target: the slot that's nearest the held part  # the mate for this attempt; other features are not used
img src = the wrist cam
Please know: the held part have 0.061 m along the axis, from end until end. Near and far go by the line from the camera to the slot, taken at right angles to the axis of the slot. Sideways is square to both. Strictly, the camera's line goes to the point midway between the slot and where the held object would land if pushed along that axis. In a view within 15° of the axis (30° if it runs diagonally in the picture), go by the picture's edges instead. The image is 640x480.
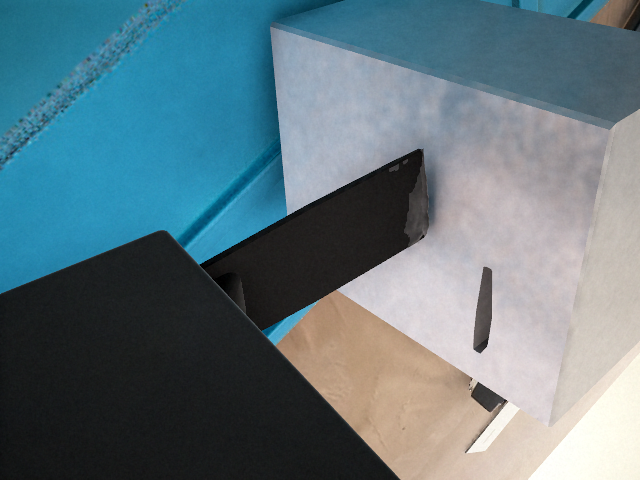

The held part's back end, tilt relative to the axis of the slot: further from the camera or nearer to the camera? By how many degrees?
Further, 1°

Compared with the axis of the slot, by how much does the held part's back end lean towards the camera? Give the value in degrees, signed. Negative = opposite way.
-1
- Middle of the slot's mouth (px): [484, 312]
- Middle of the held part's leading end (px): [428, 193]
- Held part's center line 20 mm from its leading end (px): [319, 253]
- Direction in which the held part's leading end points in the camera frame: [0.76, -0.41, 0.51]
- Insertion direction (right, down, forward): [0.75, -0.40, 0.53]
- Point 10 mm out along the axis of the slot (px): [438, 347]

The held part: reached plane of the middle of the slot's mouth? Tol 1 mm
Yes
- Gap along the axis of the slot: 1 mm
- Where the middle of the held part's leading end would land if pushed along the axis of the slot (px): [431, 191]
